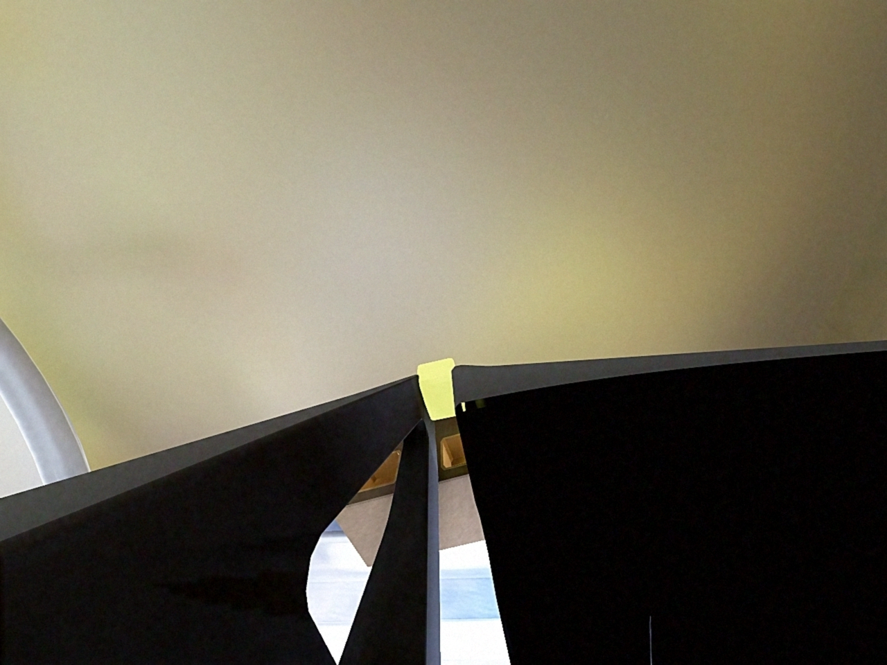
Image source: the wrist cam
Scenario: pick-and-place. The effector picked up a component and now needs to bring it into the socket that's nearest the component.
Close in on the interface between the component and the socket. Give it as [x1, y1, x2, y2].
[370, 350, 530, 510]
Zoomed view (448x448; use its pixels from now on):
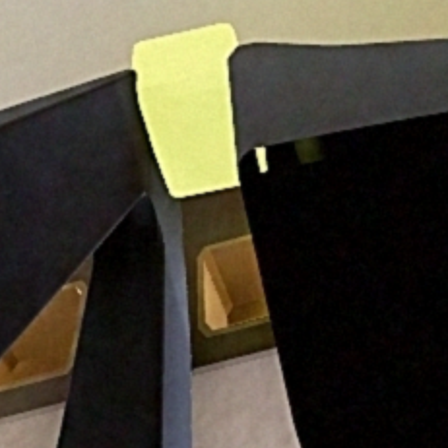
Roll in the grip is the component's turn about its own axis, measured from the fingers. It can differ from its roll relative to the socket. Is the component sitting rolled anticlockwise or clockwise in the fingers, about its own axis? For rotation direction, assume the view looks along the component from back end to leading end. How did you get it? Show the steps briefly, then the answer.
Across its leading end, its midline runs from (170, 171) to (266, 151)
Square in the fingers, that would run from (170, 172) to (266, 150)
So it's rolled about 2° clockwise
So: clockwise
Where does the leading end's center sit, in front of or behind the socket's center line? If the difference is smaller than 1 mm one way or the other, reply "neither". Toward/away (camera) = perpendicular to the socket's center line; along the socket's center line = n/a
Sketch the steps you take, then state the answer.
Leading end at (217, 161), socket at (259, 274)
Gap along the axis ≈ 11.4 mm
Pushed straight in, it lands at (250, 246)
Its miss has a component of 29.5 px away from the viewer
Scale that way ≈ 6.89 px/mm
Offset = 29.5 / 6.89 = 4.3 mm
So: behind
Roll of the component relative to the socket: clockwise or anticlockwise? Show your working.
Across its leading end, its midline runs from (170, 171) to (266, 151)
Matched to the socket, that would run from (170, 173) to (266, 149)
So it's rolled about 3° clockwise
So: clockwise
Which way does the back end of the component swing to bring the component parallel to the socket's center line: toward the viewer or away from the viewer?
away
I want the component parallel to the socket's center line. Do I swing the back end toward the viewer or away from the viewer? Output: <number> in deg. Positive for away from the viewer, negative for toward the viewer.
9
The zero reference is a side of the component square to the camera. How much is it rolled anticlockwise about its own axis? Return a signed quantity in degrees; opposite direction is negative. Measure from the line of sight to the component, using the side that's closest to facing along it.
-13
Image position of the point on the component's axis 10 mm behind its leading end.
(191, 87)
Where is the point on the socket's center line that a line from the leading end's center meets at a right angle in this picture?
(226, 186)
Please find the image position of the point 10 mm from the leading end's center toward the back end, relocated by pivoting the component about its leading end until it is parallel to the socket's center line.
(186, 79)
